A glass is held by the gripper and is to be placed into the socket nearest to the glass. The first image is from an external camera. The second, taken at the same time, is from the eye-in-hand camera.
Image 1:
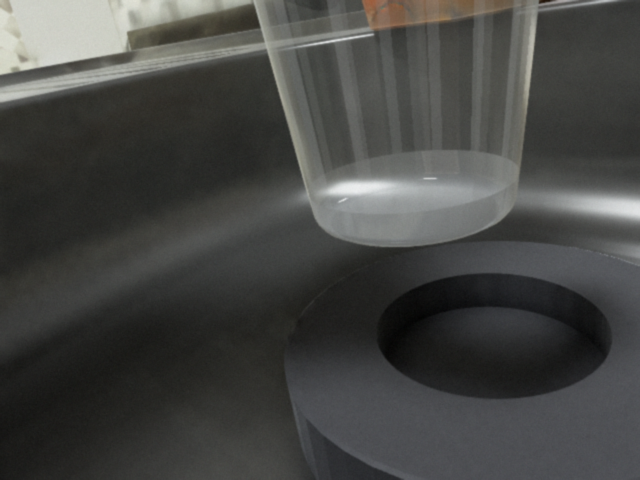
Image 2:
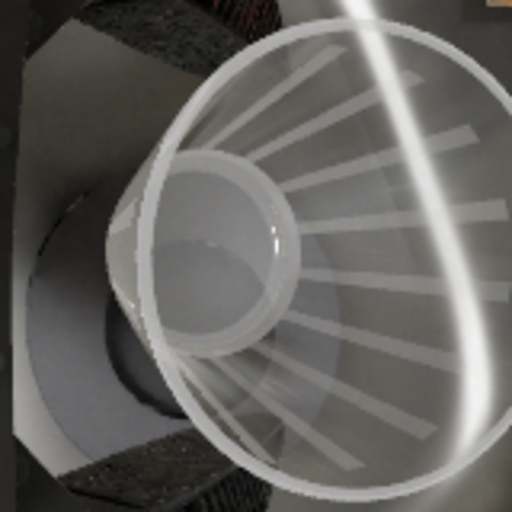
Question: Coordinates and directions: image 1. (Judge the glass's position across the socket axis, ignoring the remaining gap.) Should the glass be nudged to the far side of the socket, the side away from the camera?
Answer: No
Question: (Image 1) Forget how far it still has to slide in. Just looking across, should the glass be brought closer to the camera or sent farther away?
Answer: closer
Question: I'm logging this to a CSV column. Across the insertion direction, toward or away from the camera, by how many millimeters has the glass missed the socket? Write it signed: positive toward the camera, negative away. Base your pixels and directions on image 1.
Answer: -21.3
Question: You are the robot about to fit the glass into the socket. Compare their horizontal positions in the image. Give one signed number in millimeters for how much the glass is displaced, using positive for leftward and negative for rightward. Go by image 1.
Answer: +19.7 mm
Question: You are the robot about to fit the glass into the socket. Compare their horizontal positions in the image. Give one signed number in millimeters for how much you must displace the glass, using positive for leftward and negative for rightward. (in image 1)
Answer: -19.7 mm
